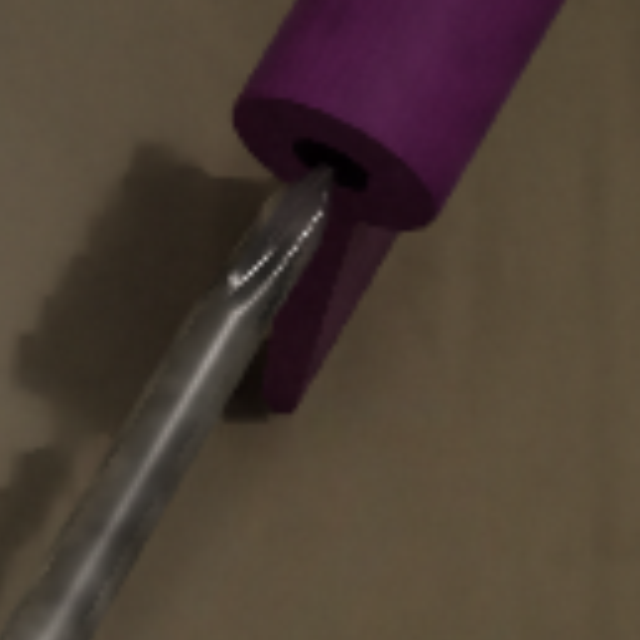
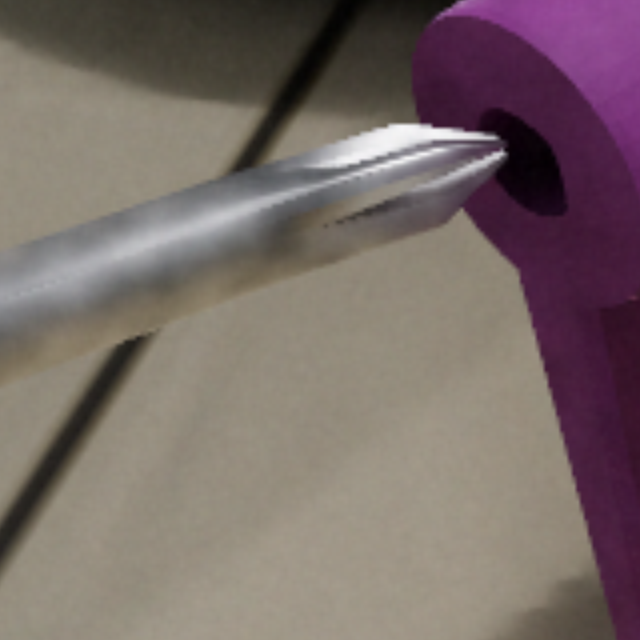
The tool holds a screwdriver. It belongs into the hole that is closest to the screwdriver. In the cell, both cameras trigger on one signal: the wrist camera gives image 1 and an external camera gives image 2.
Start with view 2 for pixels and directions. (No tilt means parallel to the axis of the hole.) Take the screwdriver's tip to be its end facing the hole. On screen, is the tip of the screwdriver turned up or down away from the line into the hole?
down
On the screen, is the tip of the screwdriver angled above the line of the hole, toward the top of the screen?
No
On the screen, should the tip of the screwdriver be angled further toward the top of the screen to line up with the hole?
Yes
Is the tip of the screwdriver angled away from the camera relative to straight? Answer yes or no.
yes
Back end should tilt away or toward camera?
away
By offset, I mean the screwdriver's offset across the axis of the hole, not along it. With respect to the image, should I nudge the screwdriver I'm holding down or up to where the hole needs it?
down
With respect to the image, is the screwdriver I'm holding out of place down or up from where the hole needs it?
up
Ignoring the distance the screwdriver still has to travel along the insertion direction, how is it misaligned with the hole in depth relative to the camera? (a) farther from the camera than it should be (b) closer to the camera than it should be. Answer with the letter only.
b
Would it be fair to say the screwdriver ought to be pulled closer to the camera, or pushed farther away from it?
pushed
